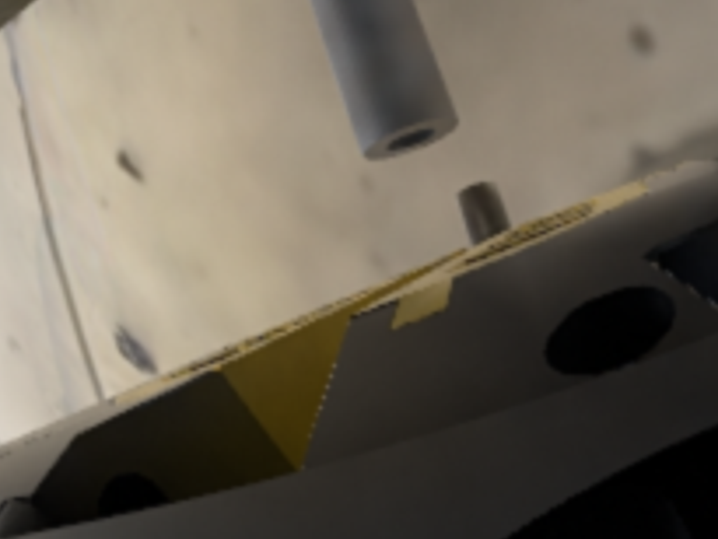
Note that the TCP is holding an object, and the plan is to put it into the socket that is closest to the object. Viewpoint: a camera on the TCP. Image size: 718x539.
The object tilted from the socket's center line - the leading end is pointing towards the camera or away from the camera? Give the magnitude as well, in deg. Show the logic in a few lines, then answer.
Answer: If it were straight, the object would be seen about 81° from end-on
It's seen about 72° from end-on
Its tail end leans 81 - 72 = 9° towards the camera, so its leading end points away from the camera
=> Away, 9°
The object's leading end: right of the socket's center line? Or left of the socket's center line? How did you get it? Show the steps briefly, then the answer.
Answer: Leading end at (476, 190), socket at (411, 139)
Gap along the axis ≈ 10.9 mm
Pushed straight in, it lands at (451, 124)
Its miss has a component of 42.8 px right
Scale that way ≈ 6.61 px/mm
Offset = 42.8 / 6.61 = 6.5 mm
=> Right
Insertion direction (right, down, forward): [-0.36, -0.92, 0.14]
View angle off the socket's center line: 76°
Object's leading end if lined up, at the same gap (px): (435, 206)
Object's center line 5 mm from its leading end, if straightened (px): (488, 222)
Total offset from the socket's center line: 6.5 mm
